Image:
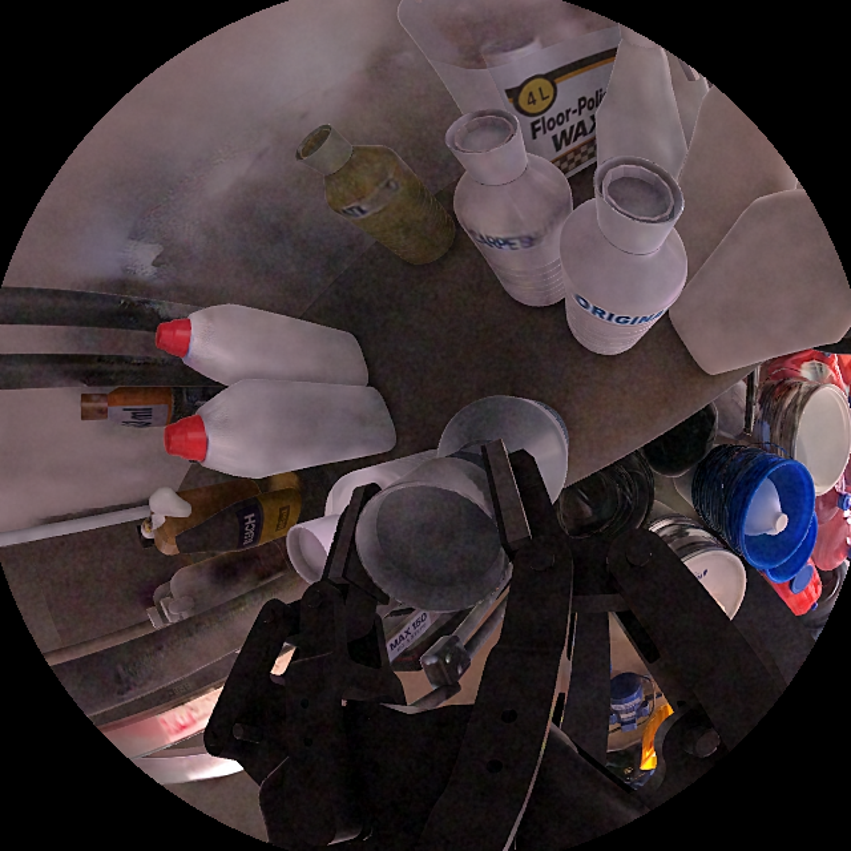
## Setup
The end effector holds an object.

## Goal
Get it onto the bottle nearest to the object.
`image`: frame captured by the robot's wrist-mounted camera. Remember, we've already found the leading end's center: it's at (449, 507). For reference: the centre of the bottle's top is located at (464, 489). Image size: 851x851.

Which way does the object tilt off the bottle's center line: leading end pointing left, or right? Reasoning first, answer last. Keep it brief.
Leading end at (449, 507)
30 mm back along its center line: (430, 550)
If it were straight, that would be at (407, 538)
The difference has a component of 21.6 px right
At about 3.33 px/mm, that's 21.6 / 3.33 = 6.5 mm
Its rear end leans asin(6.5 / 30) = 13° that way, so its leading end points left
Final answer: Left
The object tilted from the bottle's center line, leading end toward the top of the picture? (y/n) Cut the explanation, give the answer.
Yes
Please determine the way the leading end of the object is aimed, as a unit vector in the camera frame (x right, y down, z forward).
[0.24, -0.15, 0.96]
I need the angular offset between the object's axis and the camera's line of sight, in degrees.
26°
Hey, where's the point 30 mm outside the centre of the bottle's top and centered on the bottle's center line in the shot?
(435, 511)
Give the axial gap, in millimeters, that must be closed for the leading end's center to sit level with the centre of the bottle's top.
23.4 mm
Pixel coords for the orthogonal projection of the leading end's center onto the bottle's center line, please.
(443, 505)
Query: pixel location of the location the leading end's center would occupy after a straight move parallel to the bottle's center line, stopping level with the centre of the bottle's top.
(470, 491)
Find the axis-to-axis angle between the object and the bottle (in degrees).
14°
